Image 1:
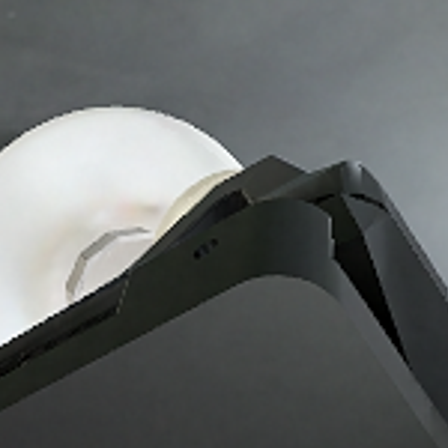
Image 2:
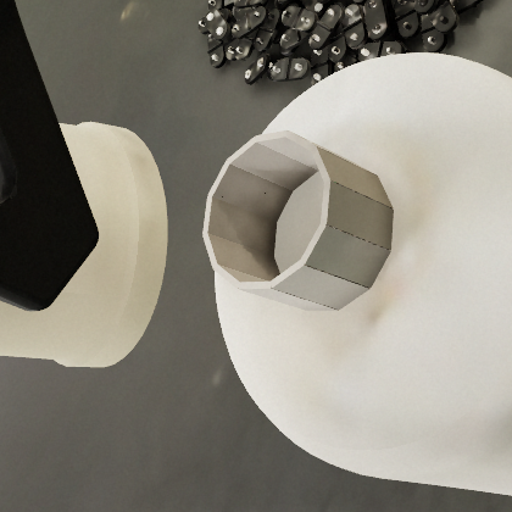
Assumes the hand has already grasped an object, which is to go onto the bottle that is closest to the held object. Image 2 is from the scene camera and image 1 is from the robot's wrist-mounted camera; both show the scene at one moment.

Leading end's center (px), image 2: [104, 245]
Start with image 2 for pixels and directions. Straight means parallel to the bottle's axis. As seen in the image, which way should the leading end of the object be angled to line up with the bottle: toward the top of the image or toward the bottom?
bottom
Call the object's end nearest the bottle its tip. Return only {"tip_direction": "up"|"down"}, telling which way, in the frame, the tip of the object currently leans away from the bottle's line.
{"tip_direction": "up"}
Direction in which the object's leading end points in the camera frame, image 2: [0.84, 0.15, 0.52]
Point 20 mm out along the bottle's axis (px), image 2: [191, 180]
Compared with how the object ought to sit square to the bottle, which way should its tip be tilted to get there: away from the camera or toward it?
Away from the camera
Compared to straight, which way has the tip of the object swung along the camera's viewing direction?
Toward the camera
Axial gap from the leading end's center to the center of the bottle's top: 38 mm
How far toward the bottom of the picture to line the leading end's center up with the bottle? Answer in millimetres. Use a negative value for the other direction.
-16
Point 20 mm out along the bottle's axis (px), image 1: [157, 313]
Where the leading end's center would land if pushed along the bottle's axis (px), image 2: [257, 293]
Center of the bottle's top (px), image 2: [263, 209]
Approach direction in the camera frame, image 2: [0.72, 0.29, 0.63]
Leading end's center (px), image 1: [235, 268]
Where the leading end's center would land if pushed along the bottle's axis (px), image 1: [196, 253]
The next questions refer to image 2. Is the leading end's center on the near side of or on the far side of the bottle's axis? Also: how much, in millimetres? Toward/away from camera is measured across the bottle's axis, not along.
6 mm to the near side
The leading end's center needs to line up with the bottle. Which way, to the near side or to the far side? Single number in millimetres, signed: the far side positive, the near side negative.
6
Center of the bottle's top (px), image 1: [142, 301]
